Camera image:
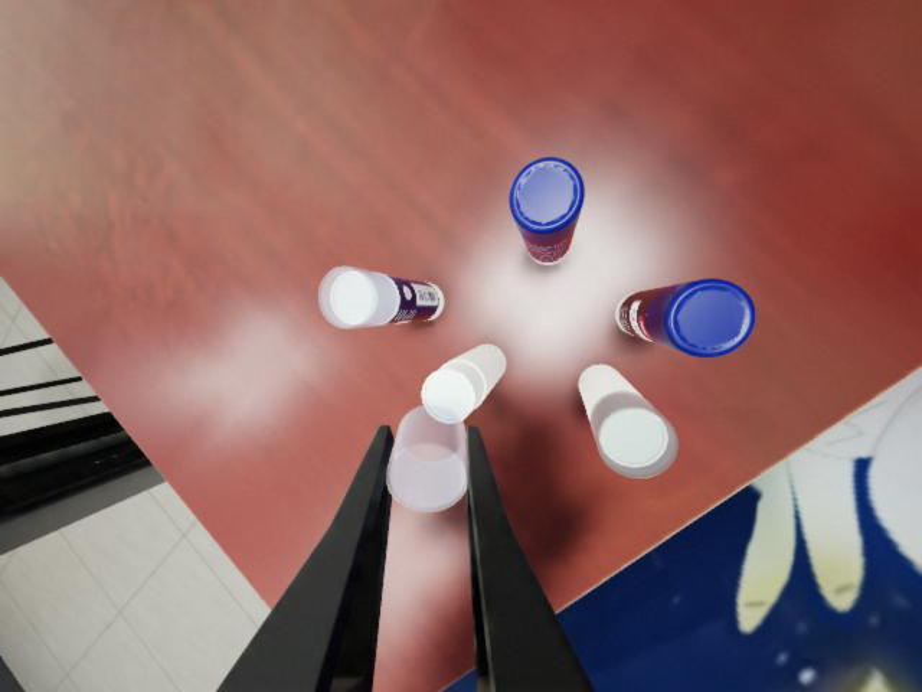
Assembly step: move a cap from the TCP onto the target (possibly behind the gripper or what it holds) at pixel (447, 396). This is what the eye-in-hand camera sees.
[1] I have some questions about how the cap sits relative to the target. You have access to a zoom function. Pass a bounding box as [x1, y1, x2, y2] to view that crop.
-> [340, 340, 510, 510]
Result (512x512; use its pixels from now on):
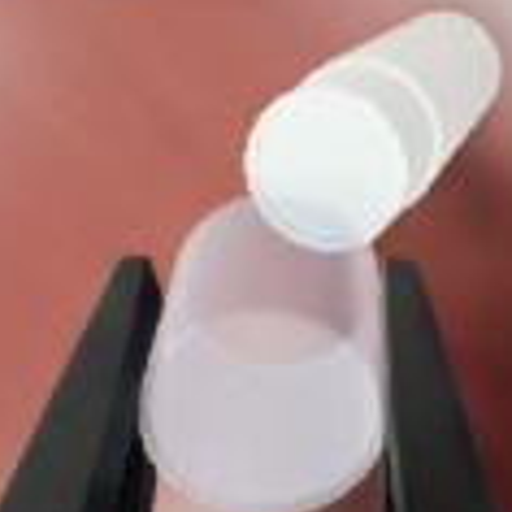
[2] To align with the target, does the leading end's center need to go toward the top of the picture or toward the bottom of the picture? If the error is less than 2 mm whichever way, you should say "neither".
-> Up
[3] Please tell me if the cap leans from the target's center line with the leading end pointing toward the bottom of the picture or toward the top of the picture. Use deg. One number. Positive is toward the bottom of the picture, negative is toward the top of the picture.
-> -11
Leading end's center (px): [277, 284]
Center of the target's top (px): [324, 170]
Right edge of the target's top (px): [406, 175]
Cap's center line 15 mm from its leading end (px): [269, 360]
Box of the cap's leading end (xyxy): [174, 192, 379, 372]
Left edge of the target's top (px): [244, 164]
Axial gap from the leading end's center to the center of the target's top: 13.8 mm
